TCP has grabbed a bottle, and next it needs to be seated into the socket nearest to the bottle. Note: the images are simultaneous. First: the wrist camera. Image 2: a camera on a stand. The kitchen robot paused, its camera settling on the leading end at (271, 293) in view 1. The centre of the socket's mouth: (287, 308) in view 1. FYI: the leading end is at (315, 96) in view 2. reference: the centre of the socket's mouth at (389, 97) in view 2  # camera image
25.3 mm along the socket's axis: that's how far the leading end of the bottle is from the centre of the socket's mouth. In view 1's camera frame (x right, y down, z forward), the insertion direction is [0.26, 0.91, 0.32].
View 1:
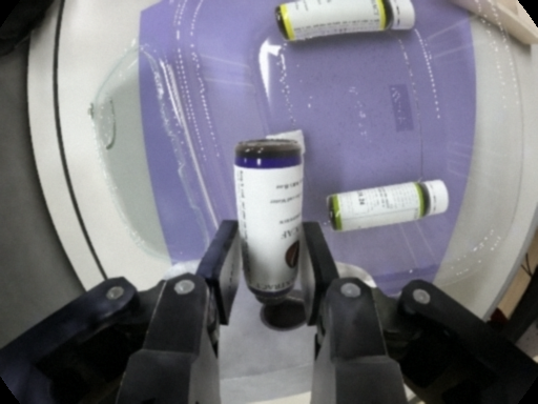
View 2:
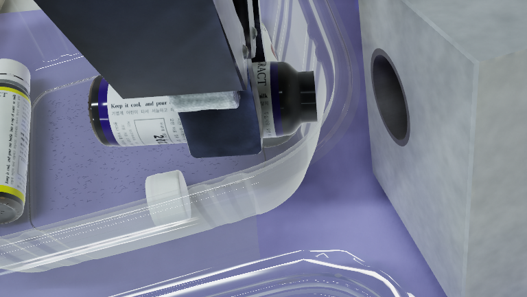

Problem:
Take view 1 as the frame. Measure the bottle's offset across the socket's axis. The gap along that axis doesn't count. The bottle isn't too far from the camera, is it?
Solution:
No, it isn't.
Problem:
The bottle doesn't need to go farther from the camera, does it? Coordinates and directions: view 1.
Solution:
Yes, it does.
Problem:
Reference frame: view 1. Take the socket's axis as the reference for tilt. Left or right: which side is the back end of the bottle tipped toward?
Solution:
Right
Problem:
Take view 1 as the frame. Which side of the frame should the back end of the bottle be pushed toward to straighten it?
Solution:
Left
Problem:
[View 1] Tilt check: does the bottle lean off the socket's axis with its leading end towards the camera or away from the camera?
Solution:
Away
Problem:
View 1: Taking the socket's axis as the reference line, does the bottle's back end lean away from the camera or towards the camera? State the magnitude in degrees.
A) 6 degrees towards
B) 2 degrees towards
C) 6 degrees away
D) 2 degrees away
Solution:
A
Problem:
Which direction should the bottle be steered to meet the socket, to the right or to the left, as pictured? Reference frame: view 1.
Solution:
It should be steered to the right.
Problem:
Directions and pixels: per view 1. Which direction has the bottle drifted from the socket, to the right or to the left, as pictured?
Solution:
It has drifted to the left.
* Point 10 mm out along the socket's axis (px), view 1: (283, 297)
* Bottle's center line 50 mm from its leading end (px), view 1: (268, 195)
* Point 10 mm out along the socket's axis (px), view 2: (360, 105)
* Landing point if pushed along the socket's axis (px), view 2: (392, 75)
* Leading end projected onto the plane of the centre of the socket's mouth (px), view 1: (283, 324)
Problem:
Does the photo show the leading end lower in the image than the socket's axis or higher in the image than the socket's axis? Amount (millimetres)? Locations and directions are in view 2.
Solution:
Higher, 6.7 mm
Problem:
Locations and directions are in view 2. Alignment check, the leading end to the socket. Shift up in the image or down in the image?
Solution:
Down
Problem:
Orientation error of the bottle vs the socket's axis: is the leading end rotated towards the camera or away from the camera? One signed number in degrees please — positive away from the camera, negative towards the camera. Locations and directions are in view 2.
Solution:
-8
